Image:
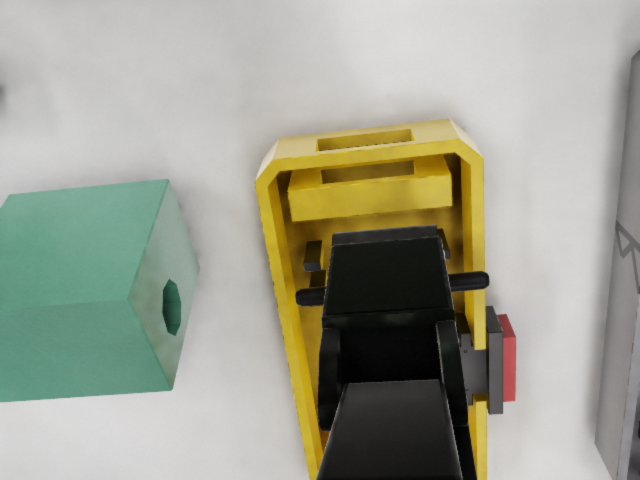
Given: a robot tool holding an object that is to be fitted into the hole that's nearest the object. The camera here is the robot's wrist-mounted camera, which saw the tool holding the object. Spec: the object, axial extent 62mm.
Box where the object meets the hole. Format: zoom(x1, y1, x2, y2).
zoom(120, 250, 340, 470)
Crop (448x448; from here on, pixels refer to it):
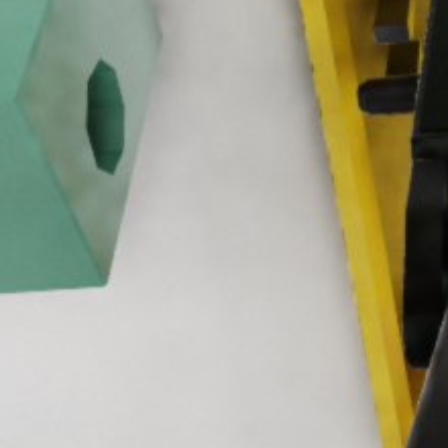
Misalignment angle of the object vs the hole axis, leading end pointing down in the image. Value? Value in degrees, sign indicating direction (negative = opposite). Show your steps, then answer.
Leading end at [358, 98]
10 mm back along its center line: [420, 92]
If it were straight, that would be at [420, 93]
The difference has a component of 1.1 px up in the image
At about 6.28 px/mm, that's 1.1 / 6.28 = 0.2 mm
Its rear end leans asin(0.2 / 10) = 1° that way, so its leading end points down in the image
=> 1
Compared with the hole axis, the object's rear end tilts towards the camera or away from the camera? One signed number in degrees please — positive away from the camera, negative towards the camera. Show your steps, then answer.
If it were straight, the object would be seen about 82° from end-on
It's seen about 82° from end-on
Its rear end leans 82 - 82 = 0°
=> 0
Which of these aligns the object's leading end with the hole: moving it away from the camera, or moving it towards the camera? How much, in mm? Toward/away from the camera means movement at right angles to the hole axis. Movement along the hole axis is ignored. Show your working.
Leading end at [358, 98], hole at [106, 116]
Gap along the axis ≈ 40.9 mm
Pushed straight in, it lands at [111, 118]
Its miss has a component of 4.9 px away from the camera
Scale that way ≈ 2.06 px/mm
Offset = 4.9 / 2.06 = 2.4 mm
=> towards, 2.4 mm
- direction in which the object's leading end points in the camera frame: [-0.99, 0.11, 0.09]
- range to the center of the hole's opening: 20.9 cm
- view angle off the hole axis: 71 deg
